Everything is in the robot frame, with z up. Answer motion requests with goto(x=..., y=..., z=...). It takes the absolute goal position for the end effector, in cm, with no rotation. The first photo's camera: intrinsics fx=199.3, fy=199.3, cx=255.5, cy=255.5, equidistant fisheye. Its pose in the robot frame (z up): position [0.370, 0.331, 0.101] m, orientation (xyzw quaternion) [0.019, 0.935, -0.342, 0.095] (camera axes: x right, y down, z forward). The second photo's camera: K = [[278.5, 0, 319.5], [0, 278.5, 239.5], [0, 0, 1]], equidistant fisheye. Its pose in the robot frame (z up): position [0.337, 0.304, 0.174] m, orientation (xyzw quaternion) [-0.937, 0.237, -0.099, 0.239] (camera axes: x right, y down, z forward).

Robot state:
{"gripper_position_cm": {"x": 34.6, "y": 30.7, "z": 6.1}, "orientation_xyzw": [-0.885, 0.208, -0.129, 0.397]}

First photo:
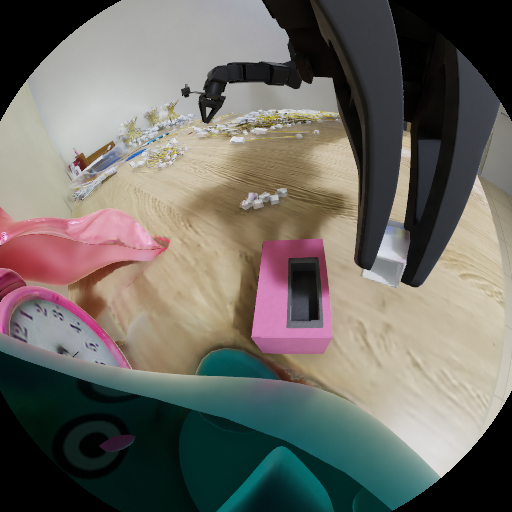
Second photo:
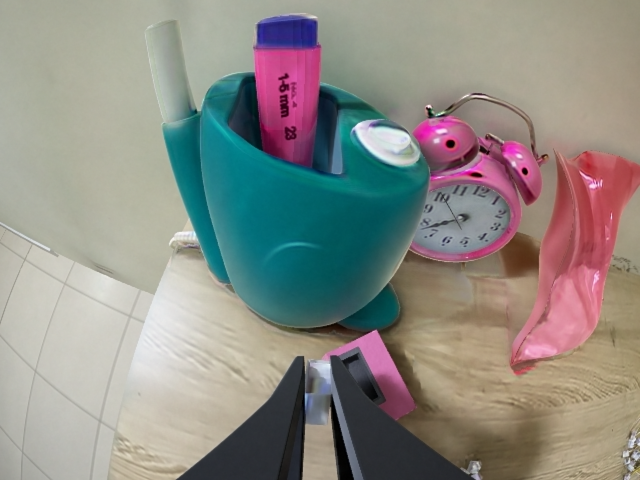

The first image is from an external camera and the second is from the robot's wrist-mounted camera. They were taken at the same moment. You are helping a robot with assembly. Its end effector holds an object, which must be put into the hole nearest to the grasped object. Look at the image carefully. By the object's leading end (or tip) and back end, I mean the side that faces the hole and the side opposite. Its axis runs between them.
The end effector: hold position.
goto(x=34.6, y=30.7, z=6.1)
